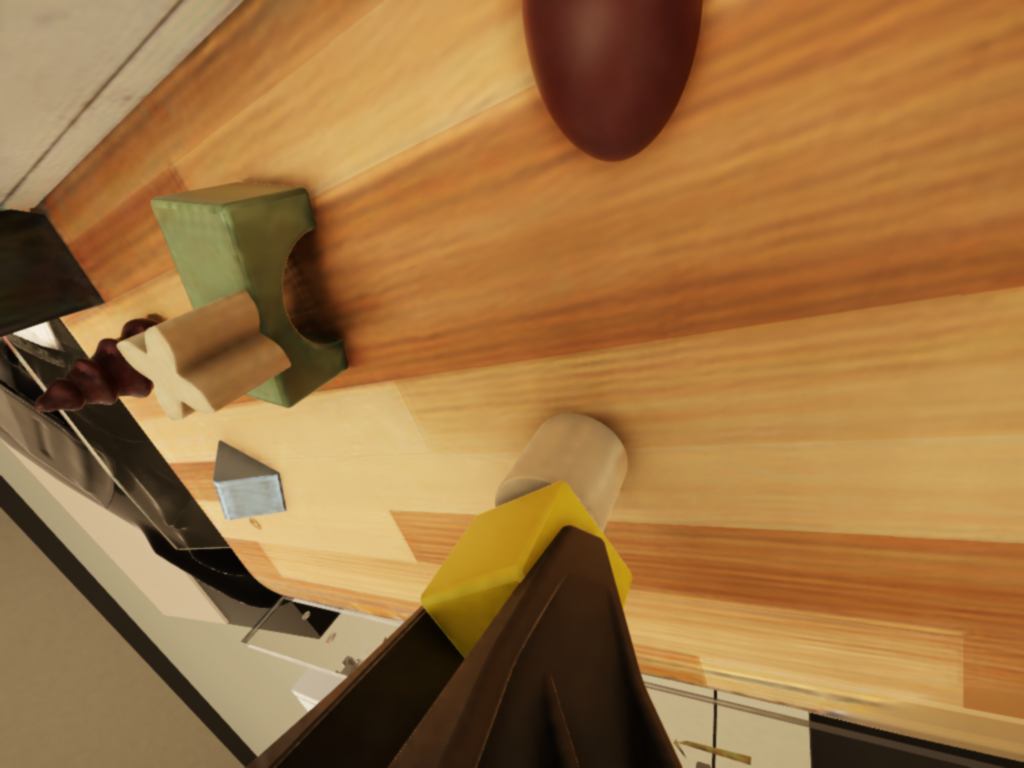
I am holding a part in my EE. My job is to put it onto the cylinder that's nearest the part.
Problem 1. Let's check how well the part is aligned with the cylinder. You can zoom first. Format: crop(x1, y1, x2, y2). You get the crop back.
crop(440, 380, 720, 660)
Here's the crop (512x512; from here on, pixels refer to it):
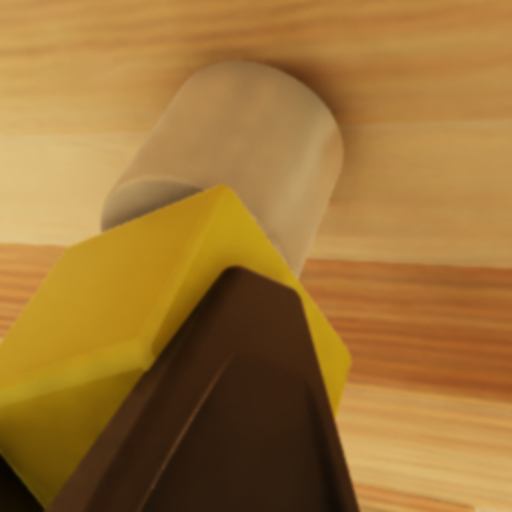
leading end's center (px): (204, 296)
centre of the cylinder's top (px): (189, 260)
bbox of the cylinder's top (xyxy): [98, 177, 290, 335]
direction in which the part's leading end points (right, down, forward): [0.39, -0.41, 0.82]
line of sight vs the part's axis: 47°
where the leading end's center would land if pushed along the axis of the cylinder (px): (215, 274)
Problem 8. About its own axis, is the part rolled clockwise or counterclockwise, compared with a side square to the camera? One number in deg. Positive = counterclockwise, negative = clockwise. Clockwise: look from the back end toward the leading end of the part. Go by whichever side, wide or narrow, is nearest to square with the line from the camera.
-35
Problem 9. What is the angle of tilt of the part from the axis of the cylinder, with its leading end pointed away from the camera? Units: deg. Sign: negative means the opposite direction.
6
